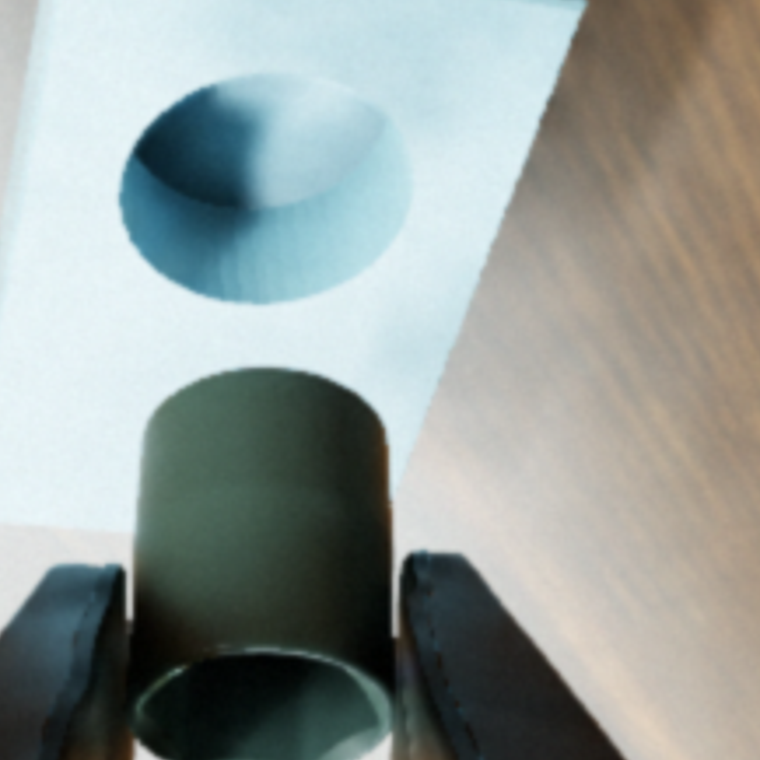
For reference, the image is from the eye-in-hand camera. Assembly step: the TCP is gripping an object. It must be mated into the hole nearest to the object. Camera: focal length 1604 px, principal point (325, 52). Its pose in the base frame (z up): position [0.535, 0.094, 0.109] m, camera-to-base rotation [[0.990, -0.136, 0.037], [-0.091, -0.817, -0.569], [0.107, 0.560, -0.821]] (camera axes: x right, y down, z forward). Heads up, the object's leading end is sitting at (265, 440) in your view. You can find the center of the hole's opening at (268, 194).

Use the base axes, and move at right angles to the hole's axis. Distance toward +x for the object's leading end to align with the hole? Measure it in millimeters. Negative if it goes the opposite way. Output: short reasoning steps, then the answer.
Move to the right ≈ 2.1 mm, along [1.00, -0.03, 0.00]
Move further from the camera ≈ -6.0 mm, along [-0.03, -1.00, 0.00]
x: 2.1 × 1.0 + -6.0 × -0.03 = 2.3 mm
Final answer: +2.3
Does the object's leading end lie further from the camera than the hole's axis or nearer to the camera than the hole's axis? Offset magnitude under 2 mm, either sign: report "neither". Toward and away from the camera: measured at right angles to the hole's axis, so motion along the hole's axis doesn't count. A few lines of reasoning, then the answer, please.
Leading end at (265, 440), hole at (268, 194)
Gap along the axis ≈ 17.8 mm
Pushed straight in, it lands at (247, 259)
Its miss has a component of 62.6 px further from the camera
Scale that way ≈ 10.38 px/mm
Offset = 62.6 / 10.38 = 6.0 mm
Final answer: further
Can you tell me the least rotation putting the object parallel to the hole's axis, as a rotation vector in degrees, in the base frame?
[-5, 5, 0]
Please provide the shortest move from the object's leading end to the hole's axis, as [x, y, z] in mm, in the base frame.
[2.3, 6.0, 0.0]
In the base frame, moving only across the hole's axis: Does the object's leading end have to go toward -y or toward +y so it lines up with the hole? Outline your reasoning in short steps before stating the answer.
Move to the right ≈ 2.1 mm, along [1.00, -0.03, 0.00]
Move further from the camera ≈ -6.0 mm, along [-0.03, -1.00, 0.00]
y: 2.1 × -0.03 + -6.0 × -1.0 = 5.9 mm
Final answer: +y
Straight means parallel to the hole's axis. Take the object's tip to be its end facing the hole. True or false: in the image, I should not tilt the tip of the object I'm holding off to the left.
False
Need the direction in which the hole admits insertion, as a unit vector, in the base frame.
[0.00, 0.00, -1.00]
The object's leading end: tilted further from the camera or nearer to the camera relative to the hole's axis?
nearer
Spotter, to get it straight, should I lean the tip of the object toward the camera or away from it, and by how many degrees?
Away from the camera, 5°
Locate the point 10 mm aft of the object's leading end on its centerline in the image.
(263, 576)
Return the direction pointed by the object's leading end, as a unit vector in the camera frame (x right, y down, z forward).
[-0.02, -0.64, 0.77]
